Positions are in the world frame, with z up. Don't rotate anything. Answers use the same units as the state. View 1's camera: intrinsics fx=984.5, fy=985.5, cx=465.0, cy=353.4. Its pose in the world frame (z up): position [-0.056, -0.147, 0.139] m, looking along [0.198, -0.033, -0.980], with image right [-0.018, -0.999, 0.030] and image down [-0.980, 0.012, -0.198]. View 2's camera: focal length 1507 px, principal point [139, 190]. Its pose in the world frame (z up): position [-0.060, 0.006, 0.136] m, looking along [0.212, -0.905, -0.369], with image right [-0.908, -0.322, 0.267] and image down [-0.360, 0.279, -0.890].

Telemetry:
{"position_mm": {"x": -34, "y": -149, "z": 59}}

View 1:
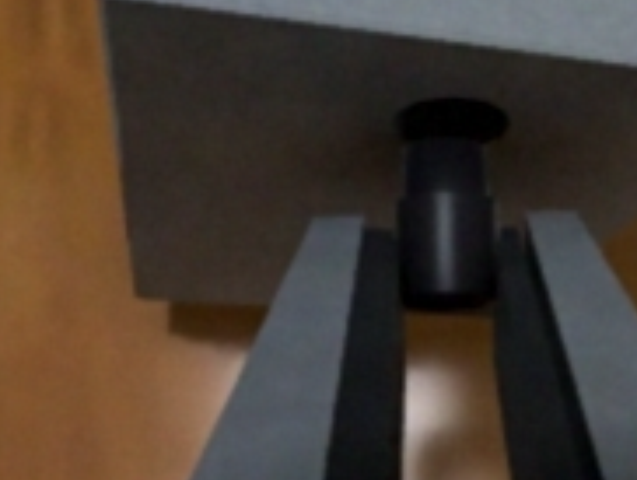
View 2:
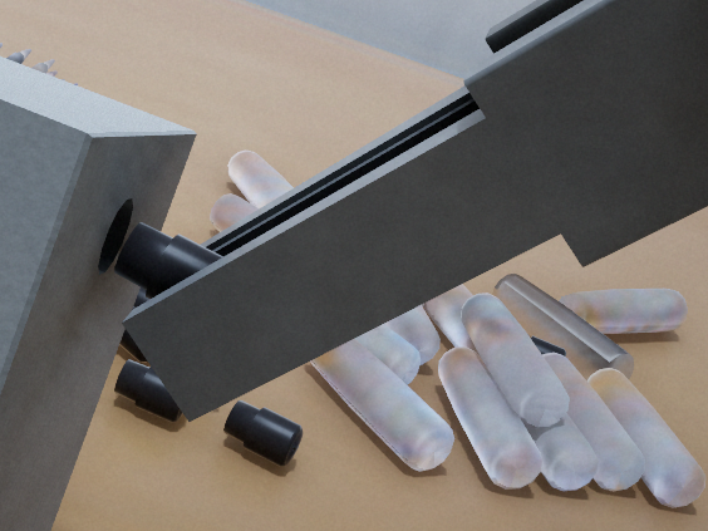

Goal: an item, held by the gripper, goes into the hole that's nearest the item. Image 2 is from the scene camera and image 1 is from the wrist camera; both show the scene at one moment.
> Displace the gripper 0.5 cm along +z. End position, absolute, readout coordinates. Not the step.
{"x": -34, "y": -149, "z": 64}
